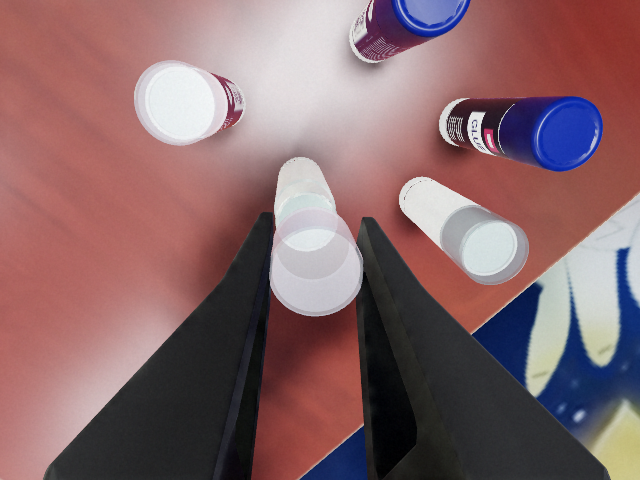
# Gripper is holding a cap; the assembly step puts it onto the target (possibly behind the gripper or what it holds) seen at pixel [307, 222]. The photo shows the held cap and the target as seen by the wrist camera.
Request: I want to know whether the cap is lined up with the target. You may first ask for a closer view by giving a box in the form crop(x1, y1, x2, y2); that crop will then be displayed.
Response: crop(220, 160, 370, 310)
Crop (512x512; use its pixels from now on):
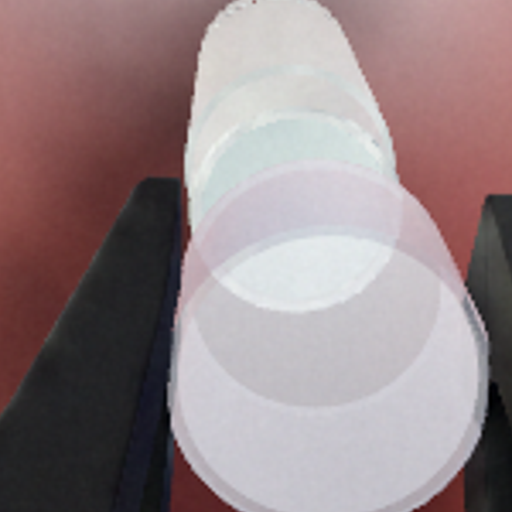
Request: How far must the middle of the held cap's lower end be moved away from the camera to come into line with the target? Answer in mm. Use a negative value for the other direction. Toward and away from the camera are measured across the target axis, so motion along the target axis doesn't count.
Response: -2.1
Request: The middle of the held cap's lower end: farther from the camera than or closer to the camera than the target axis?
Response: Farther
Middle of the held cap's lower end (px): (316, 291)
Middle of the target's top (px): (296, 212)
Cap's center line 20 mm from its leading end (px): (327, 365)
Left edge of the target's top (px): (190, 229)
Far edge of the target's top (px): (312, 312)
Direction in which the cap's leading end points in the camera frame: [-0.06, -0.28, 0.96]
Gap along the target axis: 19.6 mm
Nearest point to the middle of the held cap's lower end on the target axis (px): (305, 270)
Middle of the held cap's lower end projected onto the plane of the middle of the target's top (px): (306, 231)
